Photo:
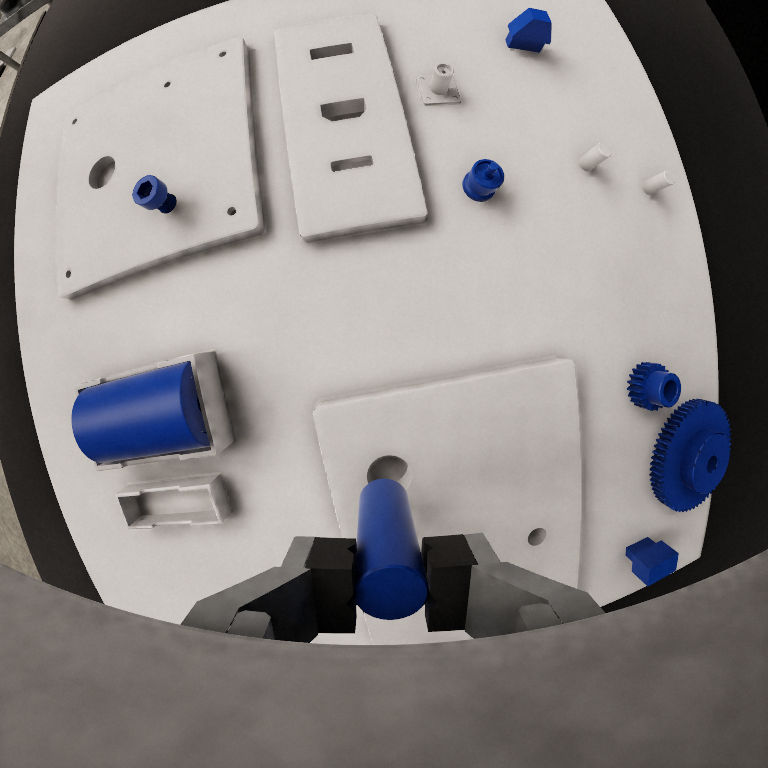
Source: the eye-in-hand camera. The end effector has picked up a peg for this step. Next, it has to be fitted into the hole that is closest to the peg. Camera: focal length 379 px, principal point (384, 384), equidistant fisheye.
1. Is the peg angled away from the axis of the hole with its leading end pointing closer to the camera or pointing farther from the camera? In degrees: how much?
Closer, 1°
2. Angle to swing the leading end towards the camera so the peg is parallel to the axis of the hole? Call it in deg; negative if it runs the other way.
-1
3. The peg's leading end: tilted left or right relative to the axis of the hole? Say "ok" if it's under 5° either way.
ok
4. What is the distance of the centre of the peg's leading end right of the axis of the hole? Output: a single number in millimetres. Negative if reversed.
-3
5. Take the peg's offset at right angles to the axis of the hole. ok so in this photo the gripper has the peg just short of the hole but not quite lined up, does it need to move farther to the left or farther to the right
farther to the right
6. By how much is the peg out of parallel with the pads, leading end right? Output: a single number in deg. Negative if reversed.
-1
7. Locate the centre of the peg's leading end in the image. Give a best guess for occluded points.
(383, 500)
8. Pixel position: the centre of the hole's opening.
(389, 476)
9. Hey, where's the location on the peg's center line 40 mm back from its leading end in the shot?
(389, 571)
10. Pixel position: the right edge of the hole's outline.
(411, 473)
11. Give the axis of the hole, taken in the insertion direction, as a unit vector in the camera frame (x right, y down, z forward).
[-0.04, -0.13, 0.99]
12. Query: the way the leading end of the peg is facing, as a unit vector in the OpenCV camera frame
[-0.04, -0.13, 0.99]
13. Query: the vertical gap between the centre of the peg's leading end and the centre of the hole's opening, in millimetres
21 mm
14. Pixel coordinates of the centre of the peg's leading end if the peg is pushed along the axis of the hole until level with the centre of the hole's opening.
(381, 477)
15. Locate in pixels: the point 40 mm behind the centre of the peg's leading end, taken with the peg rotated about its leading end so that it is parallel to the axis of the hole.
(389, 570)
